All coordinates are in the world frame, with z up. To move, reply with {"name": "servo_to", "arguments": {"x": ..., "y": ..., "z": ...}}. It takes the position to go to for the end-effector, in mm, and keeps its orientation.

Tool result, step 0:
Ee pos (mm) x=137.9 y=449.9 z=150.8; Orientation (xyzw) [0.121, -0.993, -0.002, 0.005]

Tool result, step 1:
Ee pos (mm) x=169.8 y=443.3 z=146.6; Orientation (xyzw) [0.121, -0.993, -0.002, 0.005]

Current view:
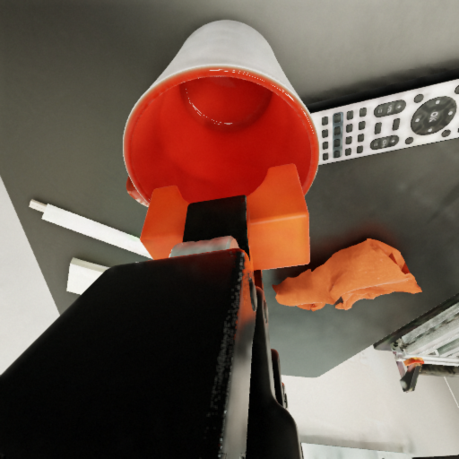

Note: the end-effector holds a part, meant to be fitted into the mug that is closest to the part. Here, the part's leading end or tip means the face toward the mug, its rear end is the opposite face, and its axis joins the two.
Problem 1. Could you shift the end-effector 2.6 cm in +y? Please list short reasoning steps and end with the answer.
Now at x=169.8 y=443.3 z=146.6
Move by x=0.0 y=26.0 z=0.0
x: 169.8 + 0.0 = 169.8
y: 443.3 + 26.0 = 469.3
z: 146.6 + 0.0 = 146.6
Final answer: {"name": "servo_to", "arguments": {"x": 169.8, "y": 469.3, "z": 146.6}}
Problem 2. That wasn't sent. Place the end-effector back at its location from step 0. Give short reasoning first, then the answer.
Now at x=169.8 y=443.3 z=146.6
Move by x=-31.9 y=6.6 z=4.2
x: 169.8 - 31.9 = 137.9
y: 443.3 + 6.6 = 449.9
z: 146.6 + 4.2 = 150.8
Final answer: {"name": "servo_to", "arguments": {"x": 137.9, "y": 449.9, "z": 150.8}}
